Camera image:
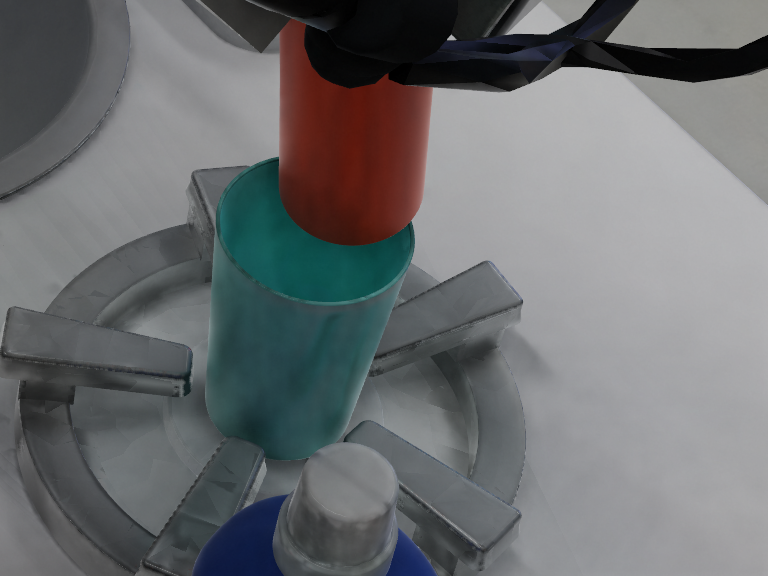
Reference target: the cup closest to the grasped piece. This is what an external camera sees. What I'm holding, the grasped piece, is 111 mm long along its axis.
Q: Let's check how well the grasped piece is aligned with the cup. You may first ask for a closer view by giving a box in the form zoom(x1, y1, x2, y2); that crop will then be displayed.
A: zoom(160, 10, 610, 460)
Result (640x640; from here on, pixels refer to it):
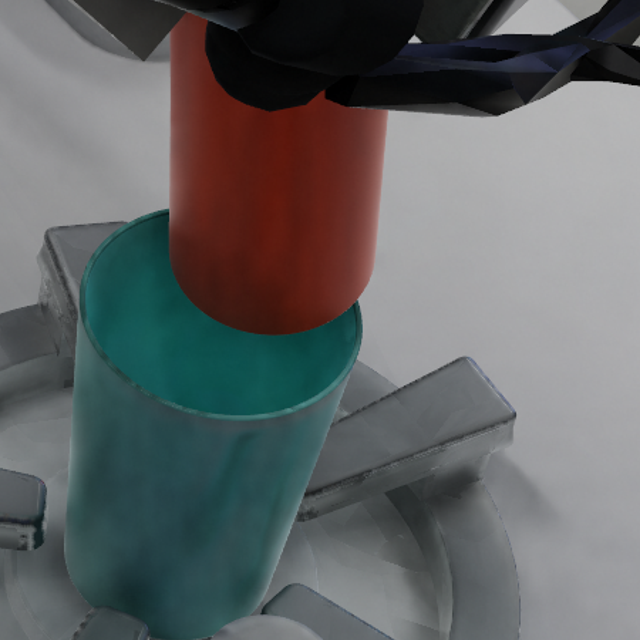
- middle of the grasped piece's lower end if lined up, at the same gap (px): [226, 289]
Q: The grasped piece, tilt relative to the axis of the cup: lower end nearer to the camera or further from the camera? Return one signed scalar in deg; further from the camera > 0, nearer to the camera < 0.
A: 9
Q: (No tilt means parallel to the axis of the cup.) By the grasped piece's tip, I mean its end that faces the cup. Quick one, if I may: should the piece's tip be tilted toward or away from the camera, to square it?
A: Toward
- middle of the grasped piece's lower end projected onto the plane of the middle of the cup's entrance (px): [267, 271]
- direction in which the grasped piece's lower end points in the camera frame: [-0.03, 0.55, 0.83]
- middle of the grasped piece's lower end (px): [272, 250]
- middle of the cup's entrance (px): [222, 309]
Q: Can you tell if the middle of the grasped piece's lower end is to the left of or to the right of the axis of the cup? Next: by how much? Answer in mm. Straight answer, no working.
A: right, 6.0 mm
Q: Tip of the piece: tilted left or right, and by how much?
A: Right by 6°
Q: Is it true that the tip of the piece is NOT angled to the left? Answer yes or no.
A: yes
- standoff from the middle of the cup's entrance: 5.1 mm
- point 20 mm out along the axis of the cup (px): [240, 227]
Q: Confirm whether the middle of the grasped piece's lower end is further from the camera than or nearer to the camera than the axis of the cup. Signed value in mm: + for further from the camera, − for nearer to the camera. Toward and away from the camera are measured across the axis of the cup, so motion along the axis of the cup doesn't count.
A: 11.0
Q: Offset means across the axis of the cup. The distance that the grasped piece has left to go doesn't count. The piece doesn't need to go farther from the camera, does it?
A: No, it doesn't.
